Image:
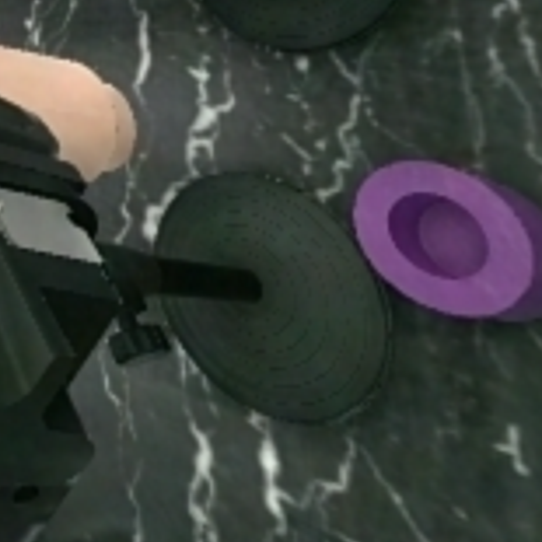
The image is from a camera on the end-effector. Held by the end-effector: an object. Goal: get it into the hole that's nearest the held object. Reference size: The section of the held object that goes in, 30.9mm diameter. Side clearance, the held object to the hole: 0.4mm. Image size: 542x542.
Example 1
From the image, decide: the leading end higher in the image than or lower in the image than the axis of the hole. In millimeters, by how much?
higher, 7.6 mm

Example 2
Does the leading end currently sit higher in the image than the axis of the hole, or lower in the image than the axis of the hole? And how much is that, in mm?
higher, 7.6 mm

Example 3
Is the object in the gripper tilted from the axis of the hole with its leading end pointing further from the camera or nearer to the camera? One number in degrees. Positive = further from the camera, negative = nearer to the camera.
-7
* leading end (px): (101, 125)
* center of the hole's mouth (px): (435, 234)
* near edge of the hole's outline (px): (488, 248)

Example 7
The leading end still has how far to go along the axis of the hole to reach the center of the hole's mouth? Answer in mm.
Hard to tell from this far: about 206 to 248 mm. A closer look would help.
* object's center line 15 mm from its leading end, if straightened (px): (65, 116)
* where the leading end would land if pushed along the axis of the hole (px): (432, 214)
